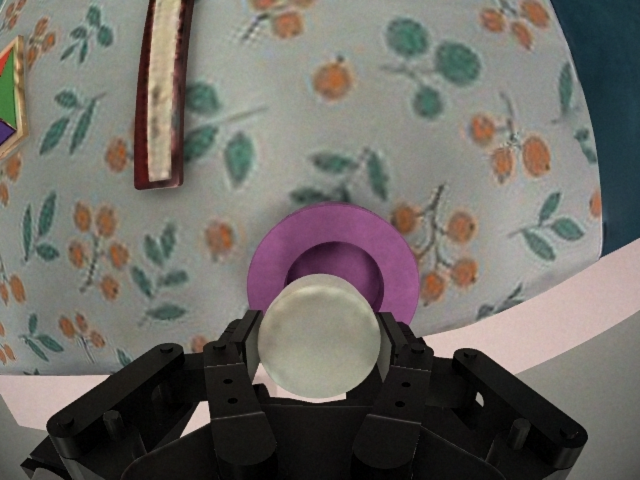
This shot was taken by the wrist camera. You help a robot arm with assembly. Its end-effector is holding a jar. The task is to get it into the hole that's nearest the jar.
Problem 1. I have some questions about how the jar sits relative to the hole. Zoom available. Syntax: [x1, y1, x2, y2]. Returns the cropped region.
[200, 140, 440, 380]
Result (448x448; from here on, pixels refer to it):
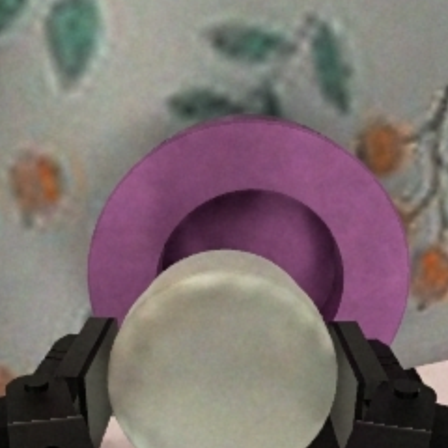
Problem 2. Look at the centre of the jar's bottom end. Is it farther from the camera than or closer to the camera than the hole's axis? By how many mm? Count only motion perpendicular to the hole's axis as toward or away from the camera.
Farther, 8.5 mm
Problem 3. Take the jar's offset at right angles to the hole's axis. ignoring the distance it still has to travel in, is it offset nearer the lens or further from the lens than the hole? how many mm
further from the lens, 8.5 mm
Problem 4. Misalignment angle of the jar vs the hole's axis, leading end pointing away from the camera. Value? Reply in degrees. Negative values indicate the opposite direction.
1
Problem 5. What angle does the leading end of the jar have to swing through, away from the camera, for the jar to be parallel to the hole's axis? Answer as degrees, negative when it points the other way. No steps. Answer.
-1
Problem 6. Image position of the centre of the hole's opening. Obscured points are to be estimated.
[249, 286]
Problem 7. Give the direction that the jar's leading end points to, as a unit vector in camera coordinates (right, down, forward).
[0.02, -0.15, 0.99]
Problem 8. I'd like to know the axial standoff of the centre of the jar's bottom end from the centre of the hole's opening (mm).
21.0 mm
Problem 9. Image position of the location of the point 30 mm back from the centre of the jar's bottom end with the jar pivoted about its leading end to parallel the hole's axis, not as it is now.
[218, 391]
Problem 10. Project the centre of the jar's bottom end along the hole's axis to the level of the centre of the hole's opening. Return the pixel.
[224, 311]
